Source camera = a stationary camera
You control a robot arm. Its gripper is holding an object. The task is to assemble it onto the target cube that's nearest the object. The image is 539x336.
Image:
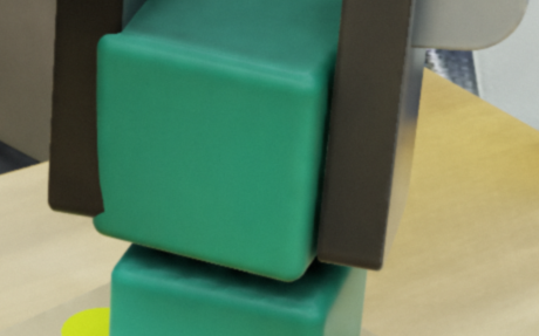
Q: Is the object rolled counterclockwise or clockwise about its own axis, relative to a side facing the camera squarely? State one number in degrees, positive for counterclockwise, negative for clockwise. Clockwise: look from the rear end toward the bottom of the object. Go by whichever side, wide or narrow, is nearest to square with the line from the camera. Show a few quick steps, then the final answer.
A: Across its bottom, its midline runs from [133, 189] to [334, 238]
Square to the camera, that would run from [124, 206] to [340, 220]
So it's rolled about 20° clockwise
=> -20
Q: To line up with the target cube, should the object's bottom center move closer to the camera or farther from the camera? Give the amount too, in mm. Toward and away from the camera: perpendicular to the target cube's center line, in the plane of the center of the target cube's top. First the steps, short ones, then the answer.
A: Bottom at [232, 213], target cube at [247, 236]
Gap along the axis ≈ 2.9 mm
Pushed straight on, it lands at [231, 234]
Its miss has a component of 0.7 px farther from the camera
Scale that way ≈ 4.32 px/mm
Offset = 0.7 / 4.32 = 0.2 mm
=> closer, 0.2 mm
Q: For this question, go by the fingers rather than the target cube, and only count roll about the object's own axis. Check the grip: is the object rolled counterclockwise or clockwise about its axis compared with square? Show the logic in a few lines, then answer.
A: Across its bottom, its midline runs from [133, 189] to [334, 238]
Square in the fingers, that would run from [128, 195] to [338, 231]
So it's rolled about 7° clockwise
=> clockwise
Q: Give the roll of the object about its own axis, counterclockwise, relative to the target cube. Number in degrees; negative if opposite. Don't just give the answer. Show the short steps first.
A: Across its bottom, its midline runs from [133, 189] to [334, 238]
Matched to the target cube, that would run from [131, 192] to [336, 235]
So it's rolled about 4° clockwise
=> -4
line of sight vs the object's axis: 60°
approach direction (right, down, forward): [-0.09, 0.90, 0.44]
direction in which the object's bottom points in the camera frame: [-0.09, 0.90, 0.43]
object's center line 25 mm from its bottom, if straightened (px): [245, 20]
